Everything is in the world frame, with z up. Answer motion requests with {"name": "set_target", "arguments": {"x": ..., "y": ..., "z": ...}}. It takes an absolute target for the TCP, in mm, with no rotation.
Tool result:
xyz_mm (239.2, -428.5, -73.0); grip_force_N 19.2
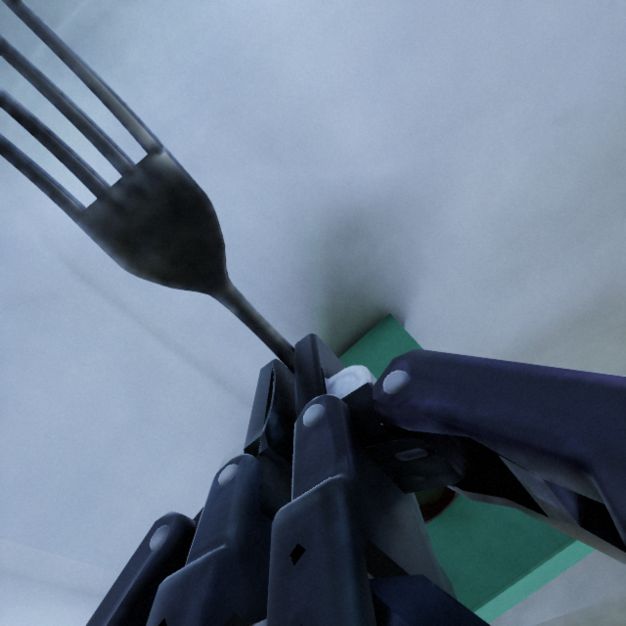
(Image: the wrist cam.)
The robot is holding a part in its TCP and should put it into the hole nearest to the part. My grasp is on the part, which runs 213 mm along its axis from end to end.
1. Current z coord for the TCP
-73.0

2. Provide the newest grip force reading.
19.2 N
